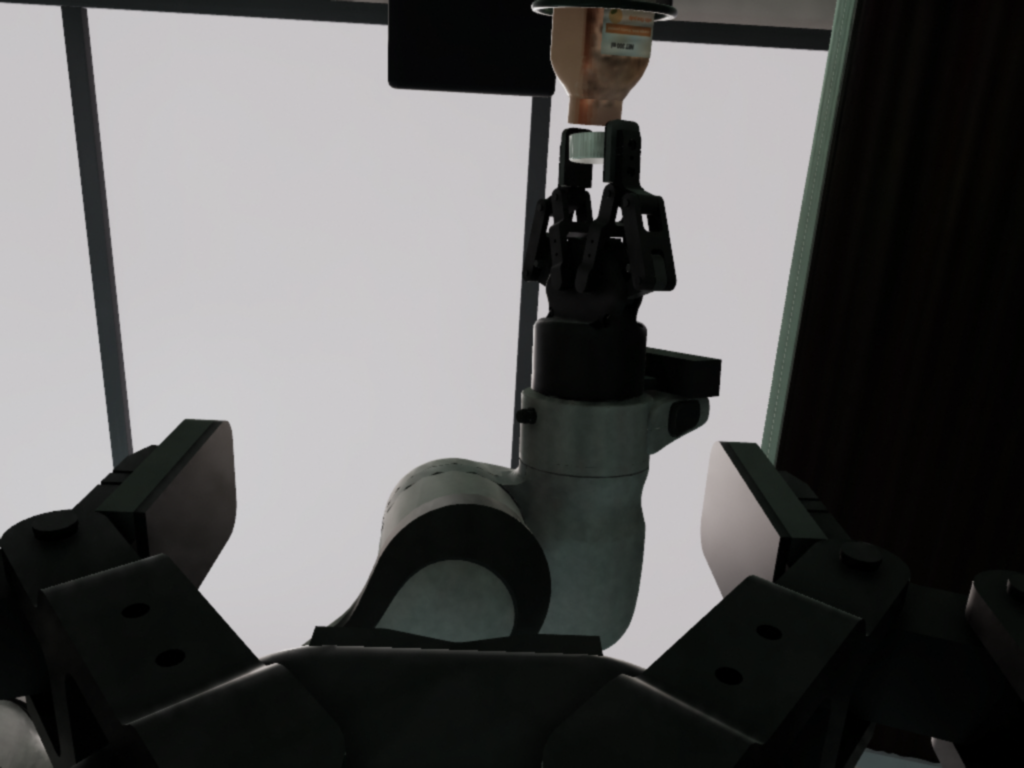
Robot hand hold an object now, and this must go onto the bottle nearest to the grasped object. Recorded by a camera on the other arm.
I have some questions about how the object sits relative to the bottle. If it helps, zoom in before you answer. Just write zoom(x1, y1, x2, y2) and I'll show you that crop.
zoom(500, 80, 650, 230)
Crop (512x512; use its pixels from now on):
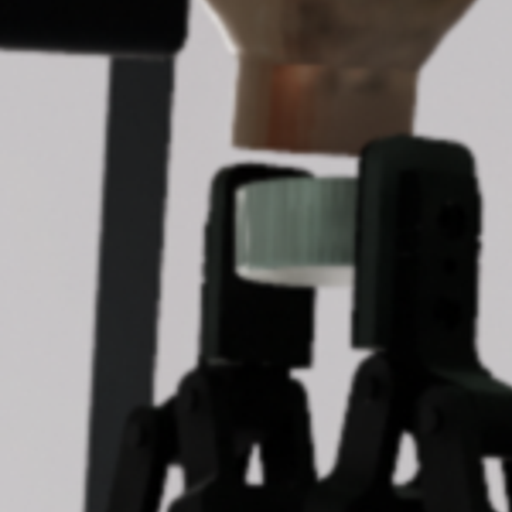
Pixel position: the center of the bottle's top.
(319,152)
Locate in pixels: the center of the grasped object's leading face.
(346,191)
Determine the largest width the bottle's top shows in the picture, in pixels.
184 px
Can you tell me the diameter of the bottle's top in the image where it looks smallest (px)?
6 px
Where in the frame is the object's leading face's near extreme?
(347,175)
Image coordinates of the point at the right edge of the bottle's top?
(412,157)
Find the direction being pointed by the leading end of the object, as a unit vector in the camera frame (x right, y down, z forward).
[0.02, -0.99, -0.16]
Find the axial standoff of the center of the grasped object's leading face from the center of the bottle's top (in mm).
6.5 mm
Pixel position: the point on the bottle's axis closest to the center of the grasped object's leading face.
(316,187)
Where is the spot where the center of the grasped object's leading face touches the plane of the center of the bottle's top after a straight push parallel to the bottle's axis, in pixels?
(349,155)
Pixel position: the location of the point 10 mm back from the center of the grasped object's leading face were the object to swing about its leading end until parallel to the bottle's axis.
(341,246)
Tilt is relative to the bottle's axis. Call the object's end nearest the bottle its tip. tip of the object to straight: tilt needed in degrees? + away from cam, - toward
-10°
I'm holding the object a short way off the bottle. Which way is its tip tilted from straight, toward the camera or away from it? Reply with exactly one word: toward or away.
away
